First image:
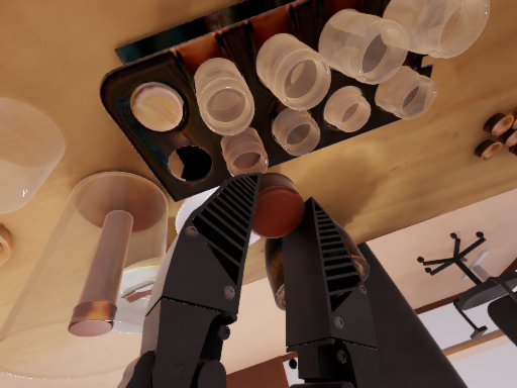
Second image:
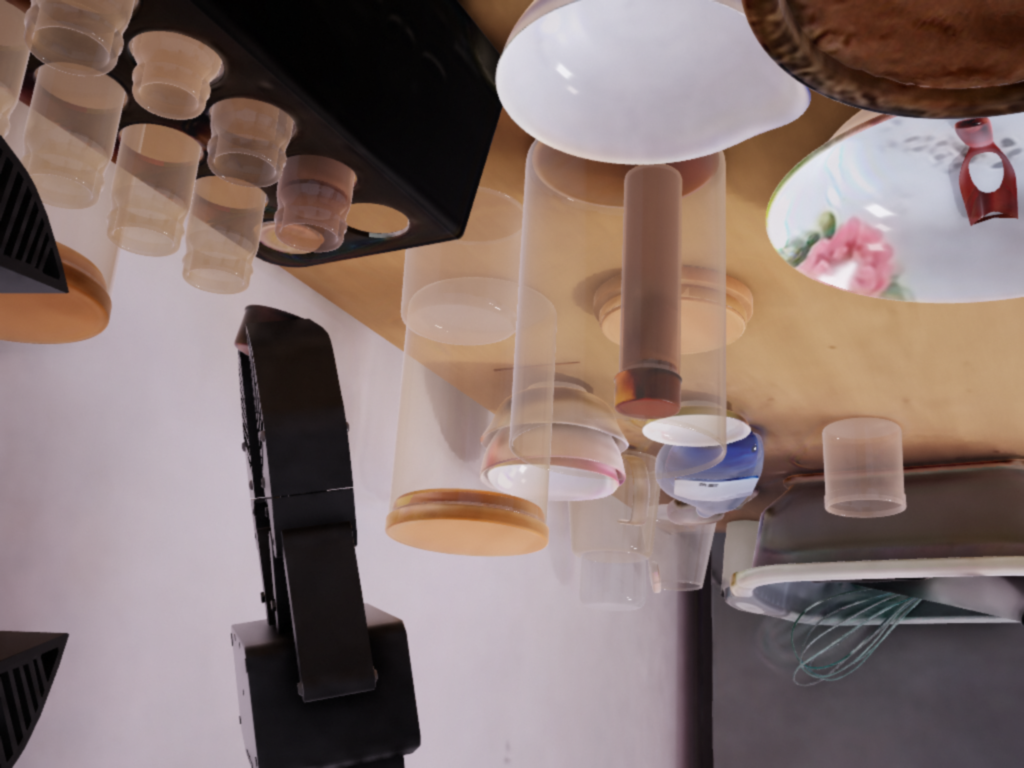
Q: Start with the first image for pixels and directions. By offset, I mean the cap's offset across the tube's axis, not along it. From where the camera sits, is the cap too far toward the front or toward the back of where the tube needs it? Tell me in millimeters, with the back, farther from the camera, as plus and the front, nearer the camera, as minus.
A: -2.0 mm
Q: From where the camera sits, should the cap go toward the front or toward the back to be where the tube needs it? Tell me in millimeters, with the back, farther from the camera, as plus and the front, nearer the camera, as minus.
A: +2.0 mm
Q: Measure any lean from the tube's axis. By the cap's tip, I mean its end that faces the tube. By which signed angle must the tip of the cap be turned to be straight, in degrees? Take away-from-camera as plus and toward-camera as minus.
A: -15°
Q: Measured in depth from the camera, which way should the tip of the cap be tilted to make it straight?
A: Toward the camera
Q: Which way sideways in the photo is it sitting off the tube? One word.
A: right
